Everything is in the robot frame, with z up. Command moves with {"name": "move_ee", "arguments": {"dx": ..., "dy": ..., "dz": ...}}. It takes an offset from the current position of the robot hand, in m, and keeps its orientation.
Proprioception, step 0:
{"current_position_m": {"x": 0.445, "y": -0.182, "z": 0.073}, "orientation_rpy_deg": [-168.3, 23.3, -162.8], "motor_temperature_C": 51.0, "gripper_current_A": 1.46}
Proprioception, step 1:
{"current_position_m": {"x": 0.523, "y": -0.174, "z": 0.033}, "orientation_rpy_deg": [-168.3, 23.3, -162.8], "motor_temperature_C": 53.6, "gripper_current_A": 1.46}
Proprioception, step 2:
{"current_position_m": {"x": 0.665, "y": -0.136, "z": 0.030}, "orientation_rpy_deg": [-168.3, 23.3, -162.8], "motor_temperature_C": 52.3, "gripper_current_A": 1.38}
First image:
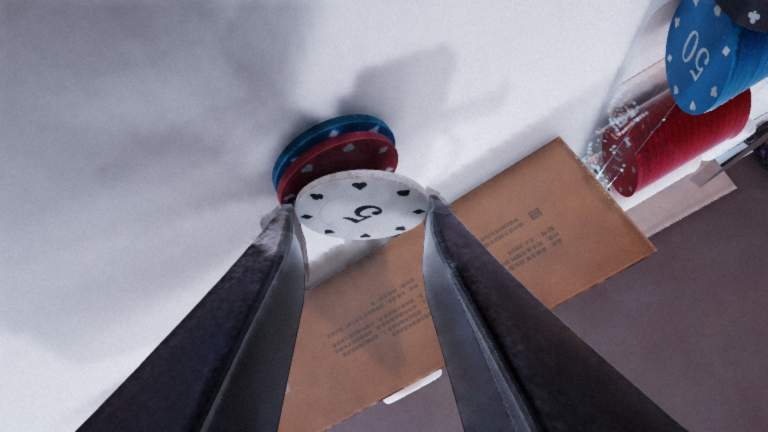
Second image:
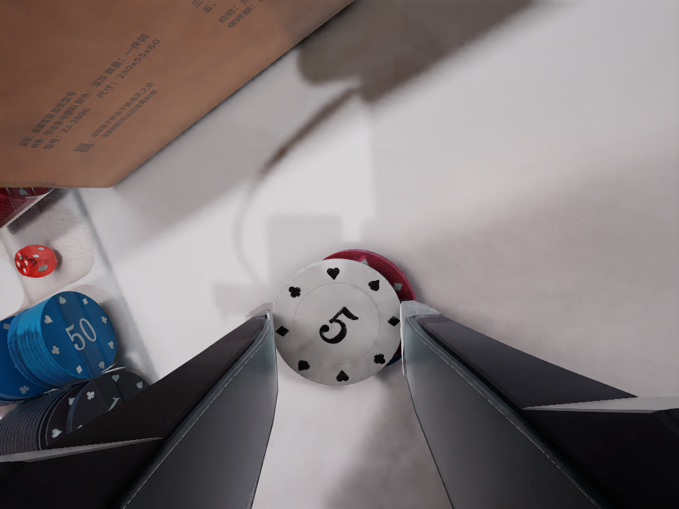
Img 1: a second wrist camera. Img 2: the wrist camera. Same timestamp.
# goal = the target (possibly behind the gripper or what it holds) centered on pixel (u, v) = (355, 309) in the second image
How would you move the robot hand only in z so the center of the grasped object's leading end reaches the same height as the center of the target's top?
{"name": "move_ee", "arguments": {"dx": 0.000, "dy": 0.000, "dz": -0.010}}
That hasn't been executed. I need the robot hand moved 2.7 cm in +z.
{"name": "move_ee", "arguments": {"dx": 0.000, "dy": 0.000, "dz": 0.027}}
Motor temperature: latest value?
52.3 C
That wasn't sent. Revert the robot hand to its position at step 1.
{"name": "move_ee", "arguments": {"dx": -0.142, "dy": -0.038, "dz": 0.003}}
